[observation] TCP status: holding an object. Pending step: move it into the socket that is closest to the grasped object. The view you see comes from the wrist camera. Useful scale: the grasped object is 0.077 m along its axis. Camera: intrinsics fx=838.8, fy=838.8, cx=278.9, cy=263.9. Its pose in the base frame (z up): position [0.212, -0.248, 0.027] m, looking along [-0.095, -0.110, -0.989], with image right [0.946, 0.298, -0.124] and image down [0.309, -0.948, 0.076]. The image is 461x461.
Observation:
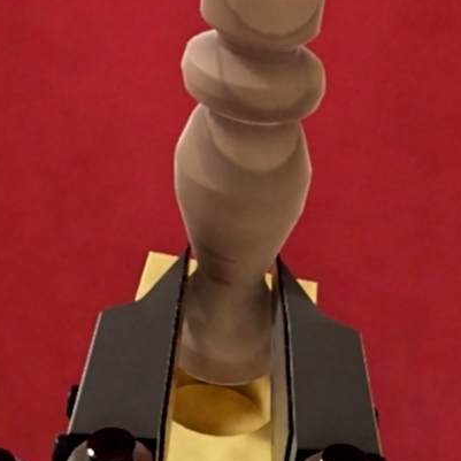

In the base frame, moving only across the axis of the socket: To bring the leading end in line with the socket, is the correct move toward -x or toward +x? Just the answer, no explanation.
+x

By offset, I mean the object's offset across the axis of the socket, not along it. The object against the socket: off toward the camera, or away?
away

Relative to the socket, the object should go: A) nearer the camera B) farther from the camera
A

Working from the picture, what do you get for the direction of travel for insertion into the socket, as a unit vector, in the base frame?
[0.00, -0.83, -0.56]

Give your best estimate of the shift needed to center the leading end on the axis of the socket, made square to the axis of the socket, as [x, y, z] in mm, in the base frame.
[1.1, -1.8, 2.7]

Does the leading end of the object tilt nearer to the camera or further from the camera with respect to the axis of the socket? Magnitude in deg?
Nearer, 1°

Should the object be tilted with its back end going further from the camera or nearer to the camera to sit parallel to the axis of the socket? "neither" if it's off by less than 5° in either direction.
neither

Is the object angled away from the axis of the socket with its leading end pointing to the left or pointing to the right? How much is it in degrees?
0°
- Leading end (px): (221, 350)
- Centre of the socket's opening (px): (216, 387)
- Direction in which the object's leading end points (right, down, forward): [-0.17, 0.76, 0.63]
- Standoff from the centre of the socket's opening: 7.4 mm
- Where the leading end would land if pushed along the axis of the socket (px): (216, 374)
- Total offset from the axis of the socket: 3.4 mm
